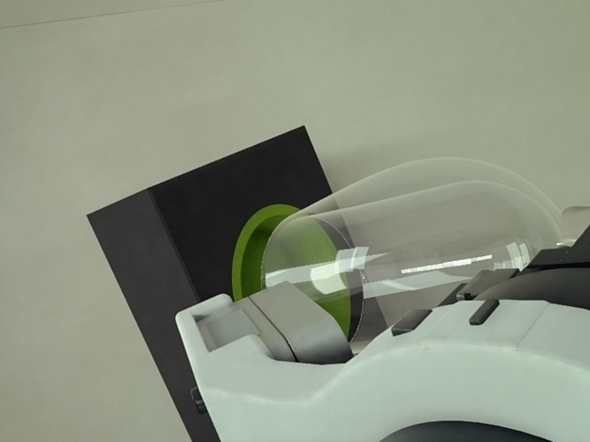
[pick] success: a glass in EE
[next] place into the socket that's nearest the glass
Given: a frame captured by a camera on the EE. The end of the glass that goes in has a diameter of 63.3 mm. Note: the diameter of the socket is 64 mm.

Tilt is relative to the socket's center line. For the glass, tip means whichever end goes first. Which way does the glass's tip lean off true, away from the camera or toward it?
Away
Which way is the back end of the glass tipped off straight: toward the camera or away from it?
The back end is tipped toward the camera.
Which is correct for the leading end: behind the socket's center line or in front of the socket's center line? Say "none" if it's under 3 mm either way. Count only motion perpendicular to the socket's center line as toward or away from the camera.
In front
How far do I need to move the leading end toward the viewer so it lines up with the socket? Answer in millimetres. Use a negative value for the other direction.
-8
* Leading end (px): [316, 286]
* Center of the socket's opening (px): [297, 290]
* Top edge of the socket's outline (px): [280, 214]
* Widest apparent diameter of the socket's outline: 159 px
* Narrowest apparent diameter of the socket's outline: 100 px
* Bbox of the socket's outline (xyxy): [240, 214, 344, 371]
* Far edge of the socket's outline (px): [341, 280]
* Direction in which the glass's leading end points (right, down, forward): [-0.70, 0.20, 0.68]
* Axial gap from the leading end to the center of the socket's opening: 16 mm
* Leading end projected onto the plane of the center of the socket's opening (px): [284, 293]
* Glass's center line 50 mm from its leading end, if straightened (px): [433, 260]
